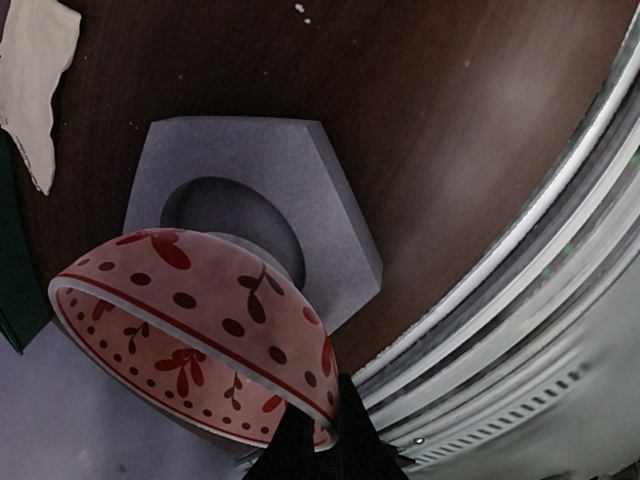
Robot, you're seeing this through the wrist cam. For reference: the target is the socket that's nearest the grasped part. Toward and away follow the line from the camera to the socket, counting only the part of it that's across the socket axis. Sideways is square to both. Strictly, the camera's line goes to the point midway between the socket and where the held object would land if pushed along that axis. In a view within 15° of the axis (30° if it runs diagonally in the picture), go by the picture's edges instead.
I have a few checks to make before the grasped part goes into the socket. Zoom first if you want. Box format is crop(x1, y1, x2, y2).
crop(100, 100, 470, 470)
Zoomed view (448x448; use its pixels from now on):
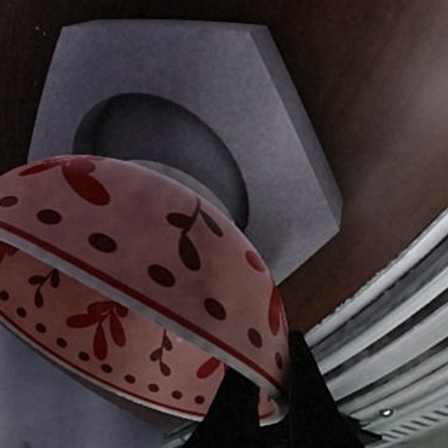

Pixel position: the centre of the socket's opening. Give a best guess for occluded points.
(150, 192)

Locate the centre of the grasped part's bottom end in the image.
(165, 220)

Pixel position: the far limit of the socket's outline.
(112, 239)

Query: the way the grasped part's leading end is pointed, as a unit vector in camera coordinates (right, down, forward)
[0.22, -0.62, 0.75]

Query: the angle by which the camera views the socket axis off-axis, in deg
44°

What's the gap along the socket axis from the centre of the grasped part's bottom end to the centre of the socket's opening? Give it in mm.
7.5 mm

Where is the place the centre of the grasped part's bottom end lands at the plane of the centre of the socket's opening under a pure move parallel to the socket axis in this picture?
(173, 209)

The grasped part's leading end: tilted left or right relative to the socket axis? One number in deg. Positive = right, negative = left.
-8

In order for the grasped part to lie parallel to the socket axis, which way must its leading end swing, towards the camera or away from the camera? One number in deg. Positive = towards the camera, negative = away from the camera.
-8

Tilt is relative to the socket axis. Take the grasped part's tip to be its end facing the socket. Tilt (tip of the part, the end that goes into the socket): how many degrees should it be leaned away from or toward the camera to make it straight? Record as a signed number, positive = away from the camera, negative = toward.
8°

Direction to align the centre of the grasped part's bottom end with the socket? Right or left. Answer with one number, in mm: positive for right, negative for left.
-11.0

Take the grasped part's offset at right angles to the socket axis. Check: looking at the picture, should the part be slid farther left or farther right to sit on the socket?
Farther left
